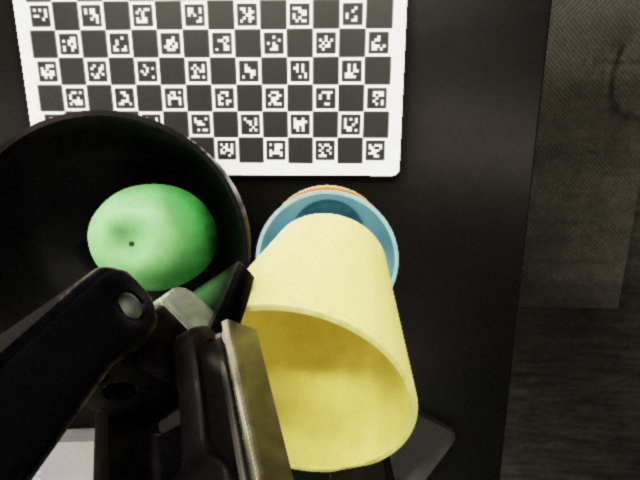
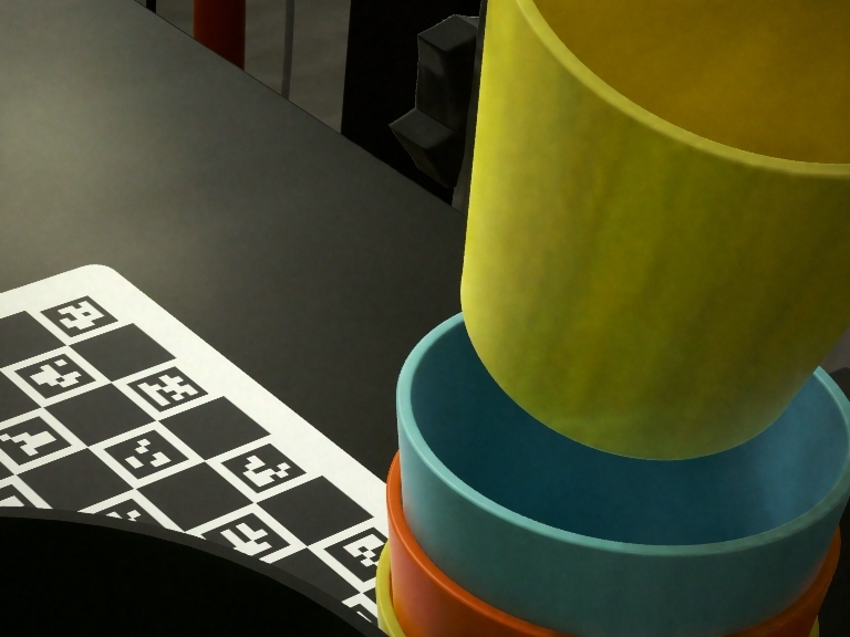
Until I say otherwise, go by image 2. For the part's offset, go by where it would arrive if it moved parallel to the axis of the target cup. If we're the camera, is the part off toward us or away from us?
away from us

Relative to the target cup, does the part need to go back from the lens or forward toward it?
Forward toward the lens, 2.8 mm.

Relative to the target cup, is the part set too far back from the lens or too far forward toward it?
Too far back from the lens, 2.8 mm.

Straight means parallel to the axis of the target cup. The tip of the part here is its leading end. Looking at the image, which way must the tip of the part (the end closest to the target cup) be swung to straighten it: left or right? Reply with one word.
right

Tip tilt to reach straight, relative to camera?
18° toward the camera.

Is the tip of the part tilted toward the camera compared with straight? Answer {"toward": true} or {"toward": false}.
{"toward": false}

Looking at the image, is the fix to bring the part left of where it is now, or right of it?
The fix is to bring it right.

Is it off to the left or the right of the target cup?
left
